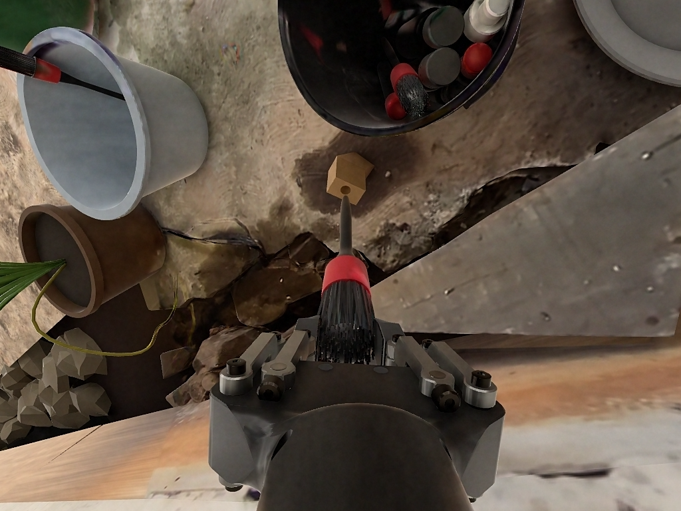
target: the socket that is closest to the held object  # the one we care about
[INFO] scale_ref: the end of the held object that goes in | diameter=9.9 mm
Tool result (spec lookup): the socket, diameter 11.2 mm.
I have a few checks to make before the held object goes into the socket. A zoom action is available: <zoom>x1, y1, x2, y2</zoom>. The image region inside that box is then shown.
<zoom>290, 160, 390, 260</zoom>
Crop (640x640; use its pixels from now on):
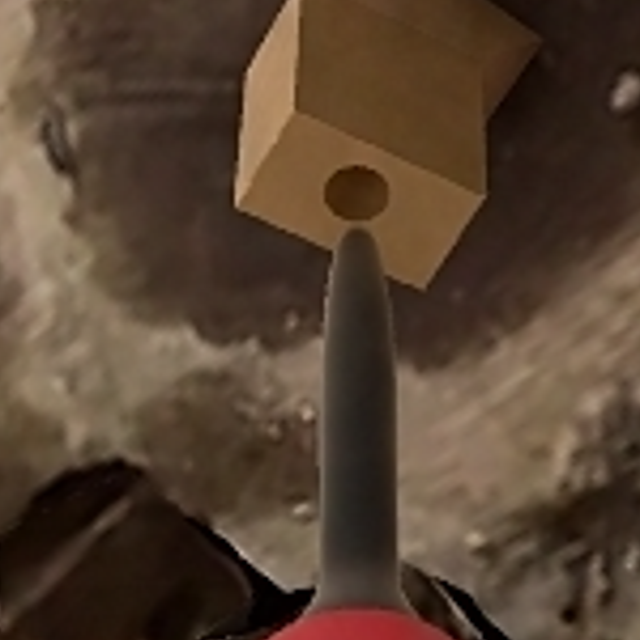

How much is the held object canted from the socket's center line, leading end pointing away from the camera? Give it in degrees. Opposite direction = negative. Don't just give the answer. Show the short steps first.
If it were straight, the held object would be seen about 34° from end-on
It's seen about 22° from end-on
Its back end leans 34 - 22 = 12° toward the camera, so its leading end points away from the camera
Answer: 12

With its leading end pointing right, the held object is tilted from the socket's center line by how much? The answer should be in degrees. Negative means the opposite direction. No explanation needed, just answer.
-1

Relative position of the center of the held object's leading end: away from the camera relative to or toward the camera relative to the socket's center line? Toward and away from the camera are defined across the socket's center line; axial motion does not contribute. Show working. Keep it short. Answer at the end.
Leading end at (357, 237), socket at (356, 193)
Gap along the axis ≈ 17.1 mm
Pushed straight in, it lands at (358, 180)
Its miss has a component of 13.6 px toward the camera
Scale that way ≈ 5.0 px/mm
Offset = 13.6 / 5.0 = 2.7 mm
Answer: toward
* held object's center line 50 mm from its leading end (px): (359, 369)
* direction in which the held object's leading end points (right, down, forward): [0.01, -0.52, 0.86]
